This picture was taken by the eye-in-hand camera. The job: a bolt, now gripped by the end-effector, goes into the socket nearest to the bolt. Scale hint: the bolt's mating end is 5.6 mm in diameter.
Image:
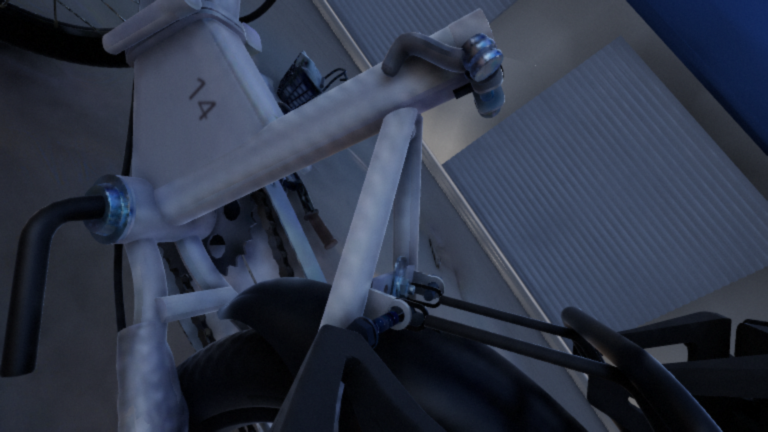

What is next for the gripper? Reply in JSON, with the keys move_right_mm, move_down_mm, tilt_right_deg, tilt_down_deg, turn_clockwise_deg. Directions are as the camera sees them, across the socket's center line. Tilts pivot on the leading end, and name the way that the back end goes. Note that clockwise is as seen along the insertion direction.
{"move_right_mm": 0.1, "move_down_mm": -0.2, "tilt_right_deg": 17, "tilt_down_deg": -6, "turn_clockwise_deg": 0}
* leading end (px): [393, 317]
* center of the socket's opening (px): [396, 315]
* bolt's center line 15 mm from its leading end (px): [369, 330]
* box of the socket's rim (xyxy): [387, 306, 404, 324]
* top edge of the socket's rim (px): [396, 306]
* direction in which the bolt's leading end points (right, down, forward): [0.60, -0.07, 0.80]
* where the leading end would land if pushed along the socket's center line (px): [395, 315]
